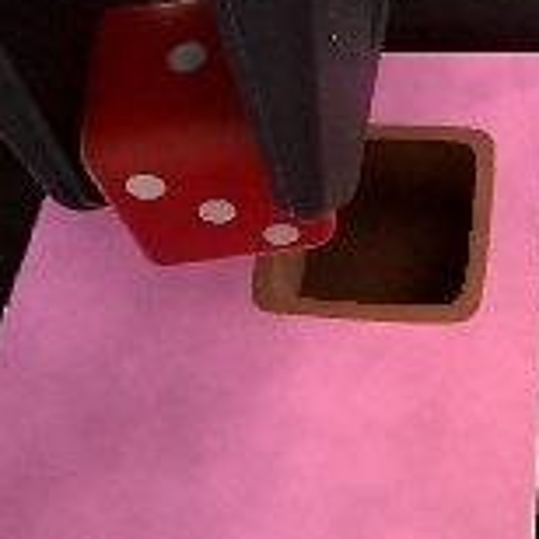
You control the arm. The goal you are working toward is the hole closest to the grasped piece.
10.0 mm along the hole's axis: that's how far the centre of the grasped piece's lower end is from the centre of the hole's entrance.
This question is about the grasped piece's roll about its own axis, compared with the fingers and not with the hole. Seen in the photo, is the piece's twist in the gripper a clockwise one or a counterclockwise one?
It's a counterclockwise twist.

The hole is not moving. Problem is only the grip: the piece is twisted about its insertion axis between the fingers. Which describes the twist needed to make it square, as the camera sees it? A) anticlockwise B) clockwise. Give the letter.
B

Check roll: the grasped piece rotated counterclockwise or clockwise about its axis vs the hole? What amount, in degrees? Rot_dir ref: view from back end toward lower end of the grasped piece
counterclockwise, 12.8°

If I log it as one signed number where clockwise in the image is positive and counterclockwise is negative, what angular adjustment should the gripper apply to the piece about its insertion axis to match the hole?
12.8°

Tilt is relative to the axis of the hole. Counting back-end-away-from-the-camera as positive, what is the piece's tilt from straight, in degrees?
2.6 degrees

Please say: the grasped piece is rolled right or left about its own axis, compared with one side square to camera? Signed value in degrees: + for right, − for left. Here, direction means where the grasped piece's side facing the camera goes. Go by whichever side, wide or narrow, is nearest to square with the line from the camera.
-18.1

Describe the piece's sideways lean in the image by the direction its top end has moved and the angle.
Right, 1.9°

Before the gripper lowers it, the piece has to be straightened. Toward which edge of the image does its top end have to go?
Left
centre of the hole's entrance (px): (375, 216)
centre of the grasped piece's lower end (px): (245, 191)
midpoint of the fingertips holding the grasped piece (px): (222, 206)
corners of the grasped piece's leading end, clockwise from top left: (160, 136), (330, 111), (339, 253), (151, 280)
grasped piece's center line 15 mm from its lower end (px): (186, 56)
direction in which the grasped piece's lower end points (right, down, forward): [0.12, 0.51, 0.85]
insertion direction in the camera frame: [0.14, 0.46, 0.87]
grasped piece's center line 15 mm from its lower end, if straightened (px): (181, 65)
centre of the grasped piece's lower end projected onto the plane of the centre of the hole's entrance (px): (275, 253)
